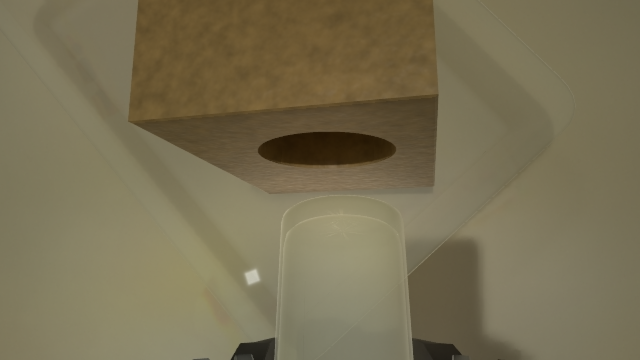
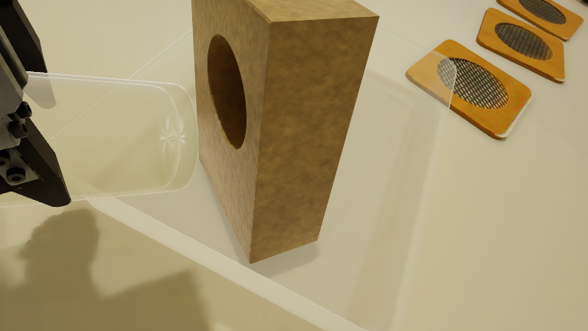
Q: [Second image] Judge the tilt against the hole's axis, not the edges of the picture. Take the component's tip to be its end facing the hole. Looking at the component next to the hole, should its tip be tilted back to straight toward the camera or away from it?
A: Its tip should be tilted back toward the camera.
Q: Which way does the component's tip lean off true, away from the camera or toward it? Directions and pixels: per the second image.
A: Away
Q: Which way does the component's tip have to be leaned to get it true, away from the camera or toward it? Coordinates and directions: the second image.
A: Toward
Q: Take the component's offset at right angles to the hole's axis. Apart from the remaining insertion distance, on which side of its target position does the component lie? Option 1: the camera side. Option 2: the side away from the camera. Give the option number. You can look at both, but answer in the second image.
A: 2
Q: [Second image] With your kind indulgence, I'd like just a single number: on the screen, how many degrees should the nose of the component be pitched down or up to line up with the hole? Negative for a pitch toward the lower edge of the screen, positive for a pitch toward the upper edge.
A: +10°
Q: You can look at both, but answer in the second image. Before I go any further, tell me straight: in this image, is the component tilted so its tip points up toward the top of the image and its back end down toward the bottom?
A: No
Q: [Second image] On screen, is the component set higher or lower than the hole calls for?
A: lower
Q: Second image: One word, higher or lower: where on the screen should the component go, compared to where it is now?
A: higher
